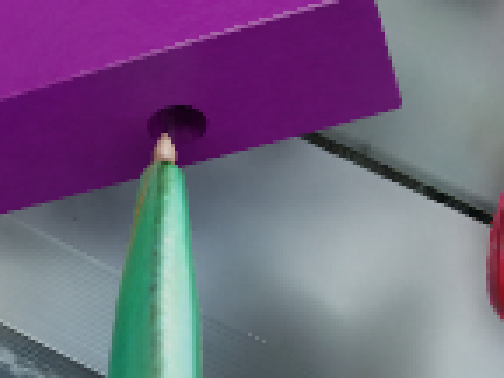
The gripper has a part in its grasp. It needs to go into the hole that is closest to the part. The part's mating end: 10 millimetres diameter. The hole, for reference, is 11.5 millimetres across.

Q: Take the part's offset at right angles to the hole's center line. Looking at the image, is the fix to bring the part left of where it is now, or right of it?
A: The fix is to bring it right.
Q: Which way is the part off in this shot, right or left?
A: It's off to the left.
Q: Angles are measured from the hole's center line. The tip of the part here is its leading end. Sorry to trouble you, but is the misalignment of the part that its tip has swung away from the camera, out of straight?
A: No
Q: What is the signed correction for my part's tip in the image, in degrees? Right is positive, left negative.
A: -5°
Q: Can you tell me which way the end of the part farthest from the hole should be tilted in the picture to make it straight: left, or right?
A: Right
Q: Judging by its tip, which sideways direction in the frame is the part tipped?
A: Right
